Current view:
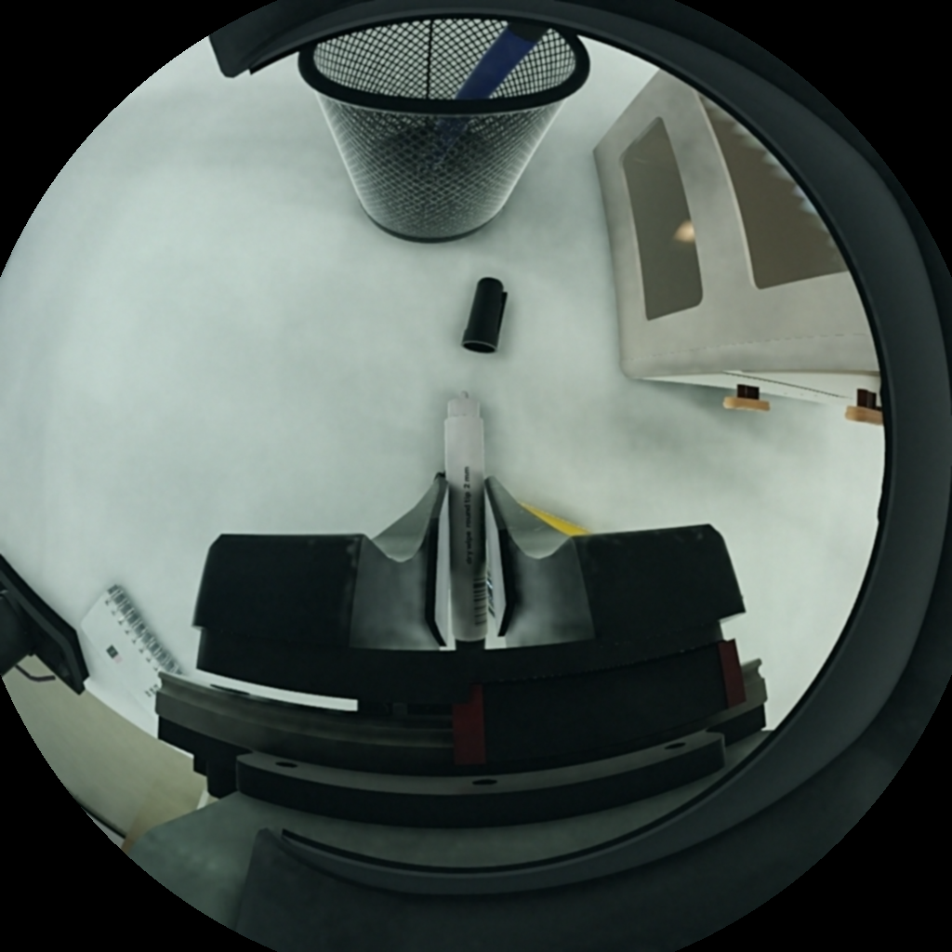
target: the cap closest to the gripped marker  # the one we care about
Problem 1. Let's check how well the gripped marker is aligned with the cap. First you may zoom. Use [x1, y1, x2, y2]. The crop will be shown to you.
[370, 290, 570, 490]
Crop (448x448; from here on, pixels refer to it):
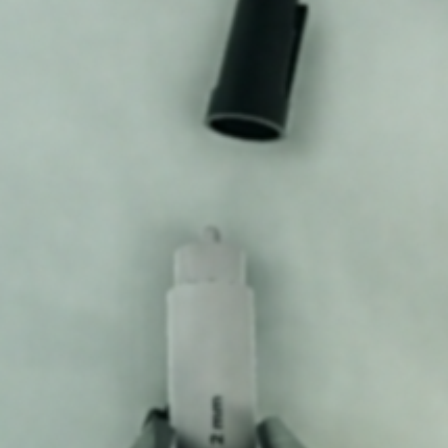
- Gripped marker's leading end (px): (210, 226)
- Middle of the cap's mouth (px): (244, 129)
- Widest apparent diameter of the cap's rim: 72 px
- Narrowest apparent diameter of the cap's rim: 21 px
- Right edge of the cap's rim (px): (280, 135)
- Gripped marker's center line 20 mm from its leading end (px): (212, 329)
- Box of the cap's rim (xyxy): [209, 116, 280, 140]
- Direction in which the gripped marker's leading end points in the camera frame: [-0.03, -0.99, 0.11]
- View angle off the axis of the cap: 73°
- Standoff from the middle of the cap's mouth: 20.6 mm
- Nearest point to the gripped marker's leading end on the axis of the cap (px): (227, 230)
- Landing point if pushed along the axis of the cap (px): (228, 124)
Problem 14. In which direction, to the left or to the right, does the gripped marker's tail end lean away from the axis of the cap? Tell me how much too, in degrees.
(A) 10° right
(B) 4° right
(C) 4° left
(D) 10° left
A
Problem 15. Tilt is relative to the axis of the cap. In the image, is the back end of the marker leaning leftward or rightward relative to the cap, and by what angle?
Rightward, 10°
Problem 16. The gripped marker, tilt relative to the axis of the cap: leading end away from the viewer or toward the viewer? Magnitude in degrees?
10° away
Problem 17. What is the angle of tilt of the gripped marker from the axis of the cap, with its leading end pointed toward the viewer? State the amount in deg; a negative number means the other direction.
-10
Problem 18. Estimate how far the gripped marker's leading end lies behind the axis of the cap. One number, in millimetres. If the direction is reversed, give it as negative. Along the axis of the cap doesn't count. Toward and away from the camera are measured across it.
-1.4
